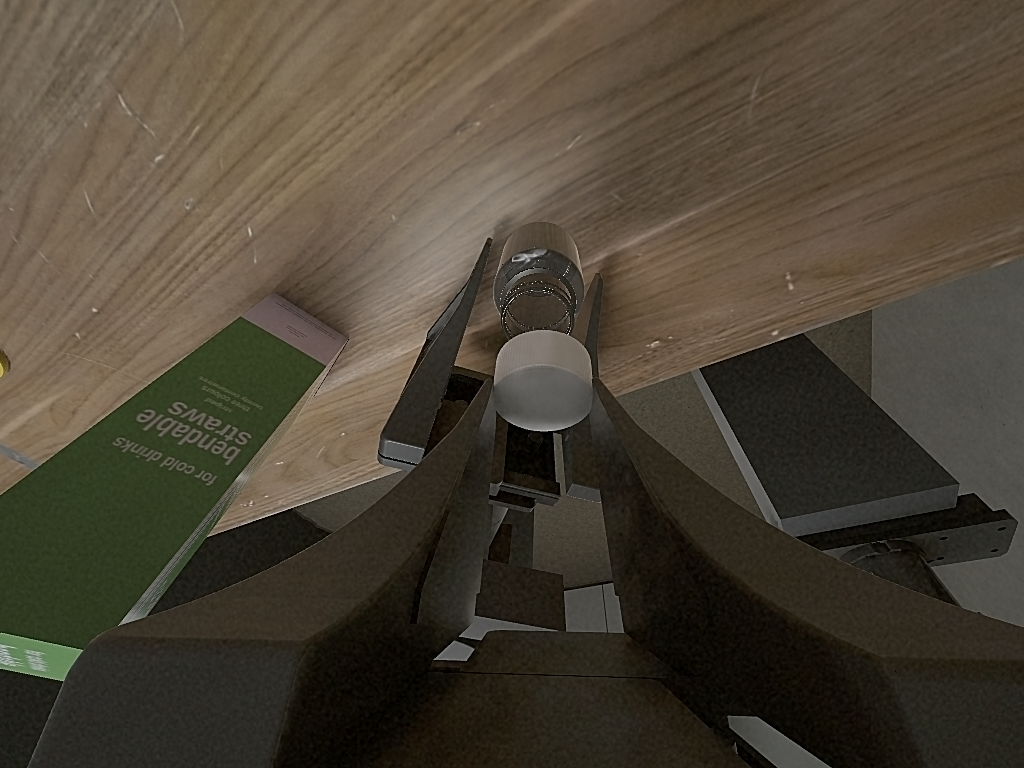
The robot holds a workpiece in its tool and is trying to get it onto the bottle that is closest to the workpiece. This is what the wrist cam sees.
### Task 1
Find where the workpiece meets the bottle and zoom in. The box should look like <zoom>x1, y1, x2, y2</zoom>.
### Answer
<zoom>460, 250, 640, 430</zoom>
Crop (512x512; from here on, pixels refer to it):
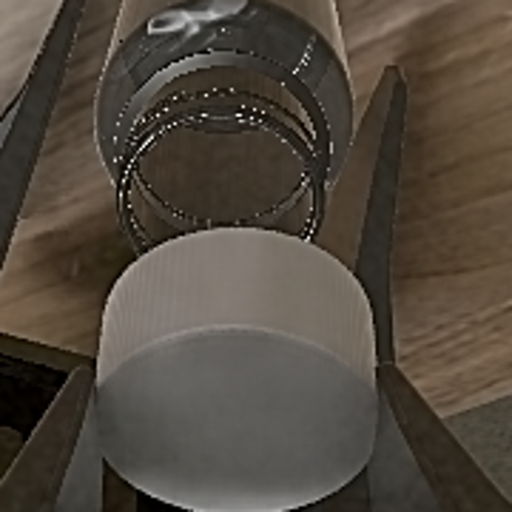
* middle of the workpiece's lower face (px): (236, 331)
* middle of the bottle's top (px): (219, 207)
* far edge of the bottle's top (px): (217, 295)
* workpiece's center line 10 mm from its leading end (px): (235, 384)
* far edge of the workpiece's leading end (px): (233, 418)
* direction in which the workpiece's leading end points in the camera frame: [0.07, -0.73, 0.68]
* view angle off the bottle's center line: 29°
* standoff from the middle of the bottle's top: 27.7 mm
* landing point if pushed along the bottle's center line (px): (237, 230)
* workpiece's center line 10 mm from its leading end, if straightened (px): (235, 375)
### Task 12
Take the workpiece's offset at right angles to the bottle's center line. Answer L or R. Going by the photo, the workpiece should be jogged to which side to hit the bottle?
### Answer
L
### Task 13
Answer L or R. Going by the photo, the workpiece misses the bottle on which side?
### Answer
R
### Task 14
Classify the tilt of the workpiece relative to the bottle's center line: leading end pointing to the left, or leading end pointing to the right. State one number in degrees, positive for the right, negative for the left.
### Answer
0
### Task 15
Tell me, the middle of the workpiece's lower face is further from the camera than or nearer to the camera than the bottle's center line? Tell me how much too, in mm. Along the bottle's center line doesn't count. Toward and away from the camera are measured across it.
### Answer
4.3 mm further
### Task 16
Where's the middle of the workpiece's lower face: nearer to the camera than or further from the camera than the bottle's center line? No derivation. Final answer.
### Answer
further
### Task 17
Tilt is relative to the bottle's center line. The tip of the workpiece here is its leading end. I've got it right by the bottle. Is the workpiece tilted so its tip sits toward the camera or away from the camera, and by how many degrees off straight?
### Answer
Tip toward the camera, 9°
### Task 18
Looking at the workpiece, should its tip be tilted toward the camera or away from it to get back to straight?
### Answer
away
